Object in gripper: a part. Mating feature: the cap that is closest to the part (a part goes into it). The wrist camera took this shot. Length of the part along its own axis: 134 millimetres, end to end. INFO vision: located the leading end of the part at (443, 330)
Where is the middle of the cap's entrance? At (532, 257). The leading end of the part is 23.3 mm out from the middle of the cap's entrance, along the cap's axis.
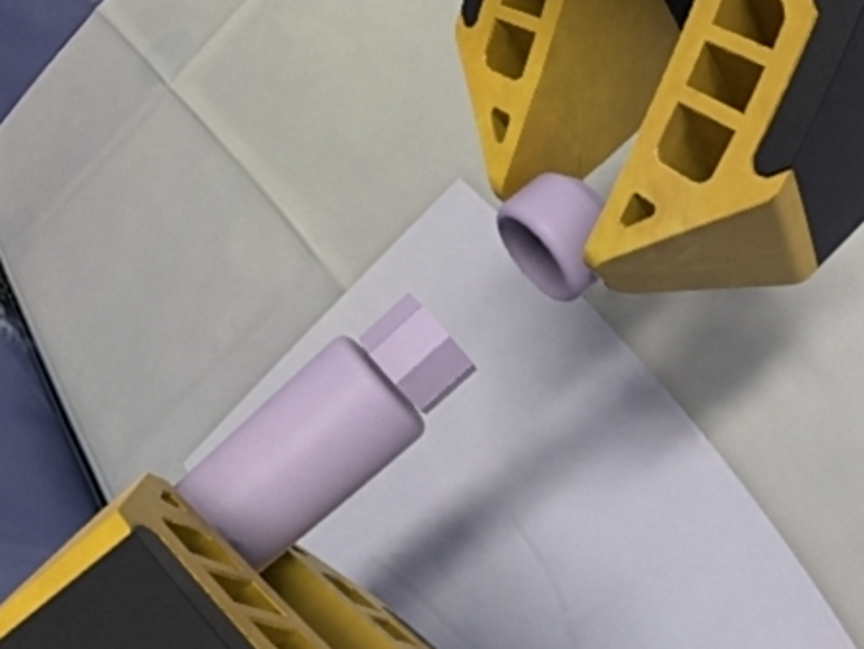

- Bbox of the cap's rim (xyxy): [498, 216, 567, 299]
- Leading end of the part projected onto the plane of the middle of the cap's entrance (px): (546, 247)
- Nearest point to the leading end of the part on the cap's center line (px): (435, 336)
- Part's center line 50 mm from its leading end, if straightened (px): (203, 519)
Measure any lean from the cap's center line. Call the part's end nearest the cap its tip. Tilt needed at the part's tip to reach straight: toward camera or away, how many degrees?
Away, 10°
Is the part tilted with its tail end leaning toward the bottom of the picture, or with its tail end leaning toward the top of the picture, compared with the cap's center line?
Down
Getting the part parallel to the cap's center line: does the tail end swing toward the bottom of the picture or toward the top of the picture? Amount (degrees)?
Up, 3°
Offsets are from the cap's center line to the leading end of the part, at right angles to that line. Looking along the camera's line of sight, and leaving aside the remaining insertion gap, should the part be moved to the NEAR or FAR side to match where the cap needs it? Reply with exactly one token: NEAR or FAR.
FAR
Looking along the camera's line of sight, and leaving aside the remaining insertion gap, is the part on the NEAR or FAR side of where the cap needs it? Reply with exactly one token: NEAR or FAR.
NEAR
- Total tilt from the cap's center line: 10°
